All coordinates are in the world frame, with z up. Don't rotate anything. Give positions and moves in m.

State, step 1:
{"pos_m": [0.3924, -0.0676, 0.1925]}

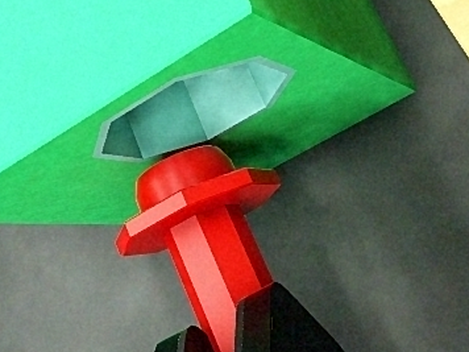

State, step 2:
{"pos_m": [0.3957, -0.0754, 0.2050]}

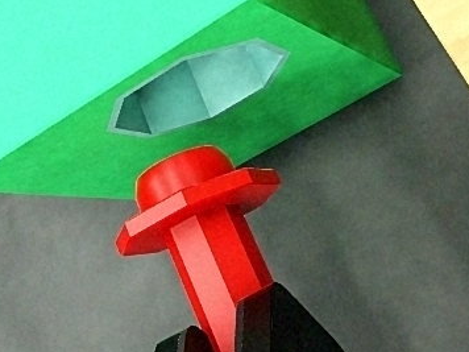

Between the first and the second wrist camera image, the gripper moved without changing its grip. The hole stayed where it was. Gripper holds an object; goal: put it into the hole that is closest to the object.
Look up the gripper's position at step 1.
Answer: [0.3924, -0.0676, 0.1925]
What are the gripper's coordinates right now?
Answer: [0.3957, -0.0754, 0.2050]
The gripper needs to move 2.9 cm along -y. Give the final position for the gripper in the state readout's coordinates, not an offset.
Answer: [0.3957, -0.1044, 0.2050]
